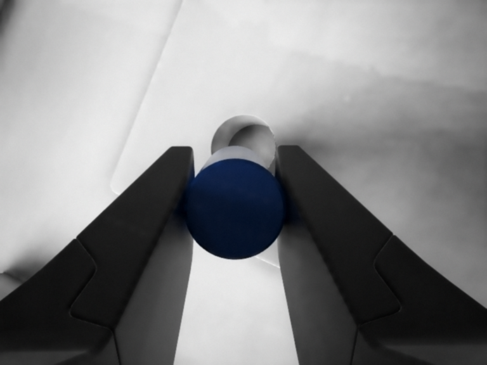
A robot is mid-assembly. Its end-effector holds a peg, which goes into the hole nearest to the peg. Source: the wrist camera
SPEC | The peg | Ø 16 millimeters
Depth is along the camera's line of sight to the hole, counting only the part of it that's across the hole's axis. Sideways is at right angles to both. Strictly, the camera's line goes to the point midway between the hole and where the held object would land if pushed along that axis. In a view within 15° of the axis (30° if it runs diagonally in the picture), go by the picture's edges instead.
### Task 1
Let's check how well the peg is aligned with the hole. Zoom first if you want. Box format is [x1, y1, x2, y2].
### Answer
[50, 20, 350, 320]
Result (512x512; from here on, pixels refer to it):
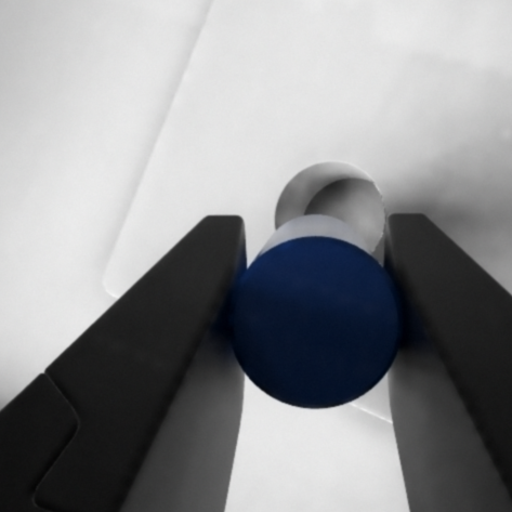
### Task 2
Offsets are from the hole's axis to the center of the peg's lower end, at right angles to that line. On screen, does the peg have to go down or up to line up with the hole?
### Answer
Up
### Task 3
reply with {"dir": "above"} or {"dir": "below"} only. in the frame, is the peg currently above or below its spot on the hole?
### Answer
{"dir": "below"}
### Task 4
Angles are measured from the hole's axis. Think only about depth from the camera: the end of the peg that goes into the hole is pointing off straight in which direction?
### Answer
Away from the camera
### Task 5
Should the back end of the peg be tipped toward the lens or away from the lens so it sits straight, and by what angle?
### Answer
Away from the lens, 18.6°
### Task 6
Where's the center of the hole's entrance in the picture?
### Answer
[328, 217]
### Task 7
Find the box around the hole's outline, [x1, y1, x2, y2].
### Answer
[274, 161, 384, 274]
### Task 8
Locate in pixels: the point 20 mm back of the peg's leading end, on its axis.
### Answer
[315, 287]
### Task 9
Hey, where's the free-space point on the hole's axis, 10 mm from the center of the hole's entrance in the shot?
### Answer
[310, 208]
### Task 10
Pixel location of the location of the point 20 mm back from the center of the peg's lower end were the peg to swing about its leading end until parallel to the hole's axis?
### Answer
[270, 257]
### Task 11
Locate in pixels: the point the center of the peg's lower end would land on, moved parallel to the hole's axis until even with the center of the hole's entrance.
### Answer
[327, 274]
